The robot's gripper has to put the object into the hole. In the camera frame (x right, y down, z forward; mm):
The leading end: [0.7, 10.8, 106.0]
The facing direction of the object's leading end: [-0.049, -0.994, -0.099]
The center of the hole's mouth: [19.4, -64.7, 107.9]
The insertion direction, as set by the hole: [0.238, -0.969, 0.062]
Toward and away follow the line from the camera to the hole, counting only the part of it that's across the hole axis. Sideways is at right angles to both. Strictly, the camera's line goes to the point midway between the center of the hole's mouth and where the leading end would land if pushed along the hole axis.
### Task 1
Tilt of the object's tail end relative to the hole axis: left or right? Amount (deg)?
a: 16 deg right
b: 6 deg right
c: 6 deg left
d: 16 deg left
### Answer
a
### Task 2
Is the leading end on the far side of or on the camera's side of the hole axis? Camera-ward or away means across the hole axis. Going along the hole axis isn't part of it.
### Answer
far side
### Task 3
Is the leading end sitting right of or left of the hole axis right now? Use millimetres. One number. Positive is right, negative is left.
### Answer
-0.2
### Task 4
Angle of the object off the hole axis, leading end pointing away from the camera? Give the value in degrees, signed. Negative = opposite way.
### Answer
-10
